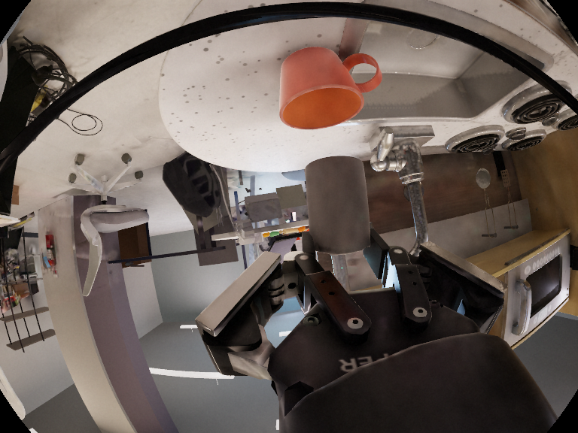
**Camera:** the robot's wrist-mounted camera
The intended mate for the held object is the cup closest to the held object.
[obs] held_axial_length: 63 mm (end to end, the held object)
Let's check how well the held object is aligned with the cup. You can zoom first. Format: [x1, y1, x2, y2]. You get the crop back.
[210, 30, 440, 260]
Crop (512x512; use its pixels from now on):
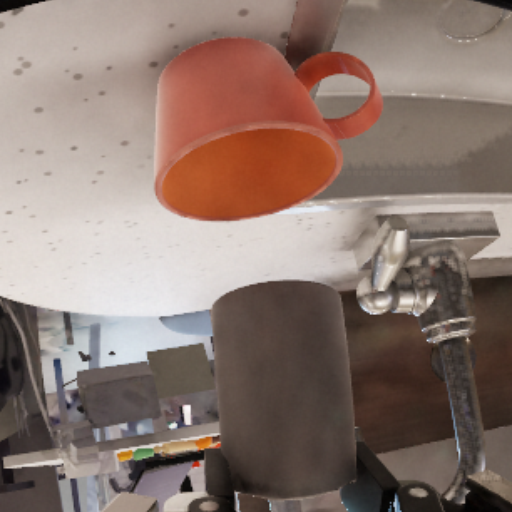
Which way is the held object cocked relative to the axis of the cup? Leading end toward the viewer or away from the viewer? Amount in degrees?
away, 5°
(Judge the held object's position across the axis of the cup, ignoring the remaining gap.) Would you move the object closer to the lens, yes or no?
Yes
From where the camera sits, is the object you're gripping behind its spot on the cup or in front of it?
Behind
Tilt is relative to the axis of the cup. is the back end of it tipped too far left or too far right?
left
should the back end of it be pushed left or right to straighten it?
right
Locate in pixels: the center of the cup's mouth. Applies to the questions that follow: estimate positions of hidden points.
[250, 180]
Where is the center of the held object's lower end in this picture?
[276, 303]
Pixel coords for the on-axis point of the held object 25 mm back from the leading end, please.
[283, 377]
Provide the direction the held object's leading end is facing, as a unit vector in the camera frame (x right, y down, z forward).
[-0.05, -0.99, 0.14]
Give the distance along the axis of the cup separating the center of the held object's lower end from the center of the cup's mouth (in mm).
33.7 mm
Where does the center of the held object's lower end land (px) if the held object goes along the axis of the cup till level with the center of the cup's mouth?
[255, 213]
